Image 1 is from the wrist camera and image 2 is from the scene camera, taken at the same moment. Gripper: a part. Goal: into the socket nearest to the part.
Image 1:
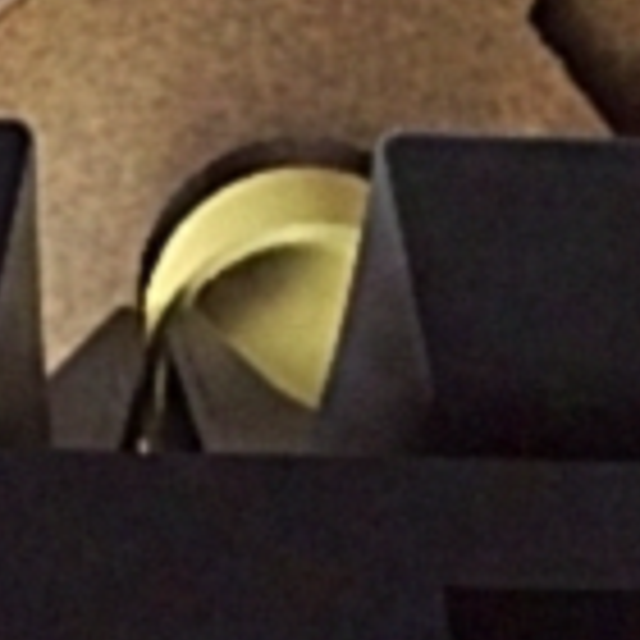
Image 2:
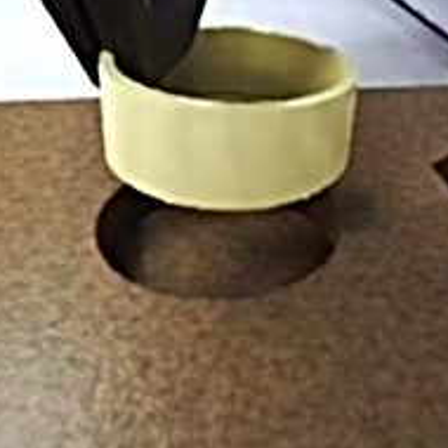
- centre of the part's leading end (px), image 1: (301, 321)
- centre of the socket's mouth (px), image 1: (296, 292)
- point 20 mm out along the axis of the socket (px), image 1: (310, 411)
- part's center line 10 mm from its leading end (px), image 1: (308, 377)
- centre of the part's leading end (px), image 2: (232, 151)
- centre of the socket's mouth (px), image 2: (224, 216)
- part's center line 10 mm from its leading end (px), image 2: (234, 82)
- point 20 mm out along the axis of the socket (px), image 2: (224, 83)
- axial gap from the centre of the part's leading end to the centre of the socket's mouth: 9.2 mm
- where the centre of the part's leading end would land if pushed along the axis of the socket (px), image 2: (231, 207)
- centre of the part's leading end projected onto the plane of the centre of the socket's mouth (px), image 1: (295, 272)
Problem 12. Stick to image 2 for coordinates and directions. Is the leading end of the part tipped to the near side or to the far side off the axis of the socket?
near side
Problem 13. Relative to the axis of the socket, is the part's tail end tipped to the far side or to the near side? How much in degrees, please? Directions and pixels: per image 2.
2° to the far side
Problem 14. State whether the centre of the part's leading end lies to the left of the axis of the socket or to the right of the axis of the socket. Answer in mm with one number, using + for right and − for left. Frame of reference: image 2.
1.0
